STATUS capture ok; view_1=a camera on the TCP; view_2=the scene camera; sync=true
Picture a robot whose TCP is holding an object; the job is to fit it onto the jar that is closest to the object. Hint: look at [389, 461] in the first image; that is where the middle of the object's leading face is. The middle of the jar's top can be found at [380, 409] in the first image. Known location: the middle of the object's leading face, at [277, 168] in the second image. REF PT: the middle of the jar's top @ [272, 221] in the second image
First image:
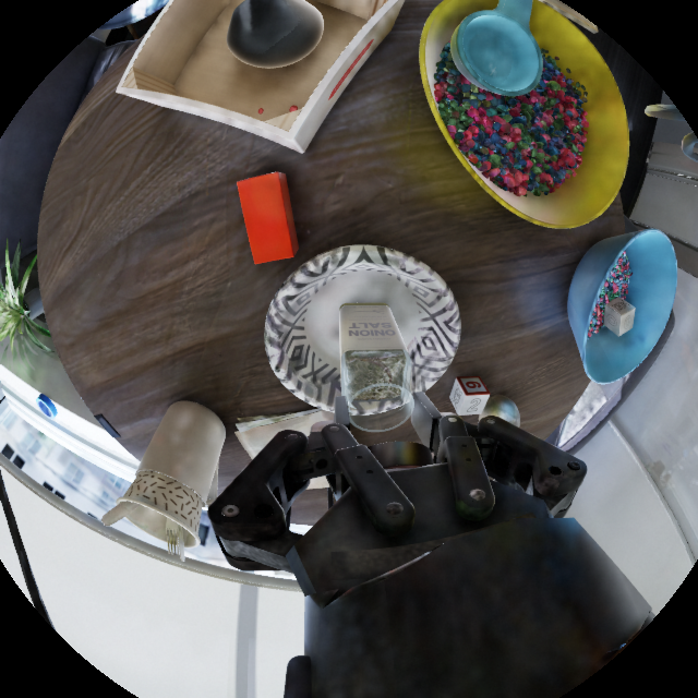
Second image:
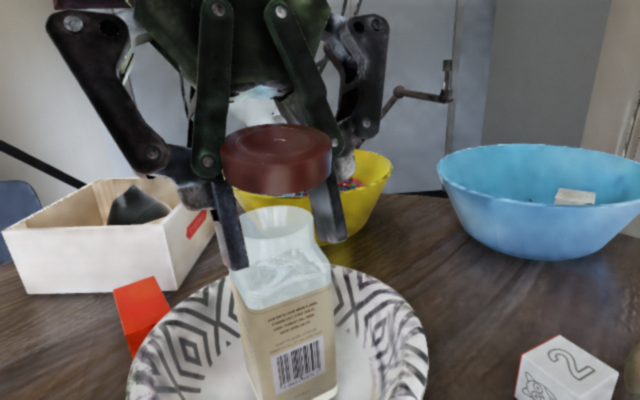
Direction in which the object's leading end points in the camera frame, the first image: [-0.04, -0.67, 0.74]
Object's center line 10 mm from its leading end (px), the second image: [276, 146]
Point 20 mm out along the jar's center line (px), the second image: [267, 180]
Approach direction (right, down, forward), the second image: [0.06, 0.93, 0.37]
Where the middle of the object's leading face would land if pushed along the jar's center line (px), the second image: [284, 229]
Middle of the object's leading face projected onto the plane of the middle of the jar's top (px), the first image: [382, 422]
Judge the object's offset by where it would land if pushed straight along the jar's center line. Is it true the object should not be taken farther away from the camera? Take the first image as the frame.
Yes
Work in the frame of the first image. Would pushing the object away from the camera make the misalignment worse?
Yes
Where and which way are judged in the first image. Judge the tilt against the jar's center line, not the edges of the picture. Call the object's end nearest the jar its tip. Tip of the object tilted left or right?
Right
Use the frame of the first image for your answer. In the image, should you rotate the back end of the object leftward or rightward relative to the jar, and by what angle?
Rightward, 3°
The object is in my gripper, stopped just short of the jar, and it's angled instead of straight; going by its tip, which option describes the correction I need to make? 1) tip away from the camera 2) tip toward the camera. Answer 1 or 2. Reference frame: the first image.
1
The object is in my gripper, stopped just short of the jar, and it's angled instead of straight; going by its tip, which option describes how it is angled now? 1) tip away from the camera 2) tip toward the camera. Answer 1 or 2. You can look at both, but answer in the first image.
2
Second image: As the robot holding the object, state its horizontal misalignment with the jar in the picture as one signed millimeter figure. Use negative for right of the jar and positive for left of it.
-5 mm
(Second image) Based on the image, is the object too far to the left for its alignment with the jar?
No
